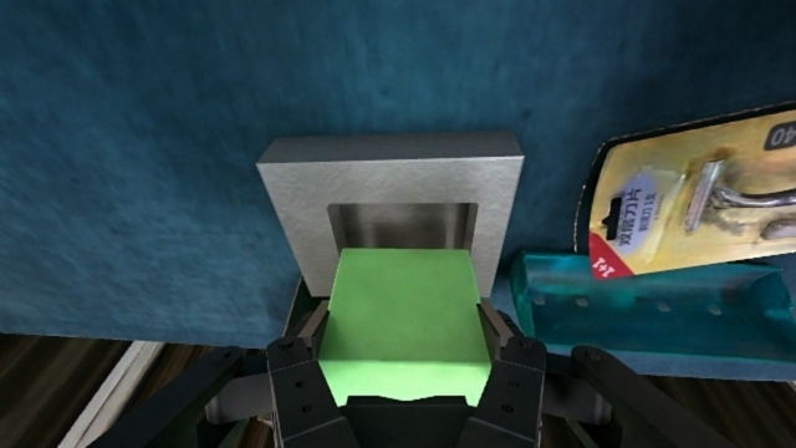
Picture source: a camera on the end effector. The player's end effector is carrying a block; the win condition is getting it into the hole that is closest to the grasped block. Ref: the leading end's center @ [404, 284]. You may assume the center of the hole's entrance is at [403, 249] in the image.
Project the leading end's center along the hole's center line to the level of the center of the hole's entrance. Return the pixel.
[404, 279]
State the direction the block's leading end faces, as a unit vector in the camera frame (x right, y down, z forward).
[0.05, -0.60, 0.80]
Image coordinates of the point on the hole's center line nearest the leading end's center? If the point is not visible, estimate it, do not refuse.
[403, 254]
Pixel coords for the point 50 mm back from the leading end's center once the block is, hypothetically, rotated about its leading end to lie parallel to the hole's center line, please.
[401, 366]
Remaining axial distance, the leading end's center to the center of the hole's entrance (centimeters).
0.38 cm
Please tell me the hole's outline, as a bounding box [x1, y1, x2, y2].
[324, 200, 479, 285]
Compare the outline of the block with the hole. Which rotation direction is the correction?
Counterclockwise
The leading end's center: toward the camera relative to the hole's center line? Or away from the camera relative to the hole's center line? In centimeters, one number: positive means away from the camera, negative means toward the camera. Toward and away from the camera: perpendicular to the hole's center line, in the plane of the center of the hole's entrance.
2.67
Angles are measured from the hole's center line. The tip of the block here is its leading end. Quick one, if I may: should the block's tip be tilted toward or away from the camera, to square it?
Toward
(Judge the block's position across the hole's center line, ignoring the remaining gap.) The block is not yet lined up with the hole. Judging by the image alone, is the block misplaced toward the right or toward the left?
Toward the right
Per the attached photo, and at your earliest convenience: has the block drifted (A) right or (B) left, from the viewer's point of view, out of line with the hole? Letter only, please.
A
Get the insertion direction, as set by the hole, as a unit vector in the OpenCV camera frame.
[0.05, -0.66, 0.75]
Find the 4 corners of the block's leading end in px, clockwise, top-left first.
[341, 246], [468, 248], [457, 316], [352, 312]
